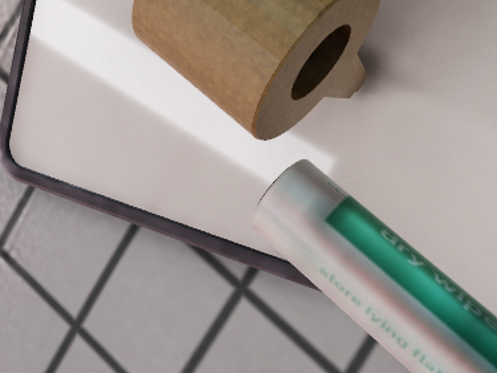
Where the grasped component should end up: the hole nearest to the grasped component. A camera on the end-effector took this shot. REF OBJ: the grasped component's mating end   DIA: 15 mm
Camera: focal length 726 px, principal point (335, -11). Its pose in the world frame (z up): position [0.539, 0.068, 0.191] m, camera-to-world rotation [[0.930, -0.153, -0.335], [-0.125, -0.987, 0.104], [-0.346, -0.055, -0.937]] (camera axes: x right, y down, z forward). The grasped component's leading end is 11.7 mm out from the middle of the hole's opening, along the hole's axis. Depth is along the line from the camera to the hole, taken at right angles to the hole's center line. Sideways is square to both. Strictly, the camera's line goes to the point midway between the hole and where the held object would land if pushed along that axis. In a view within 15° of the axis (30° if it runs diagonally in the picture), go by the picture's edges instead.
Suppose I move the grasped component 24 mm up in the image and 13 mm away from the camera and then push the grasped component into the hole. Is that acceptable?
Yes. It's already straight, so go ahead.
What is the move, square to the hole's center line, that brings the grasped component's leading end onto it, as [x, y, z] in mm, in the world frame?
[12.2, 13.3, -20.2]
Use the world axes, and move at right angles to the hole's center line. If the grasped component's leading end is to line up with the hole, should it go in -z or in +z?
-z
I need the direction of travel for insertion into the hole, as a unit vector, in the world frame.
[-0.74, 0.68, 0.00]
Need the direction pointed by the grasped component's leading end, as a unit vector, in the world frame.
[-0.73, 0.68, 0.01]
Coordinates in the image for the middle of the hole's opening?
(321, 62)
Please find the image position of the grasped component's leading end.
(276, 189)
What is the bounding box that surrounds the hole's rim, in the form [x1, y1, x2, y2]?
[290, 24, 350, 100]
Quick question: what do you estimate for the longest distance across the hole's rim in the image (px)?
93 px
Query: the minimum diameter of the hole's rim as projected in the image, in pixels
25 px
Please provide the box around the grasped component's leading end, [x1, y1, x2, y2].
[246, 155, 303, 224]
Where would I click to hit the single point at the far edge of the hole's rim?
(329, 72)
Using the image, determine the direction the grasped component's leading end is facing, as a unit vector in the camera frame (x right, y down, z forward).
[-0.77, -0.56, 0.31]
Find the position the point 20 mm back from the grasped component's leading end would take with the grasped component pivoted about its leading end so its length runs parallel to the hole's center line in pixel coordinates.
(364, 266)
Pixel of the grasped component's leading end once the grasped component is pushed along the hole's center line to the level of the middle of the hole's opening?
(228, 148)
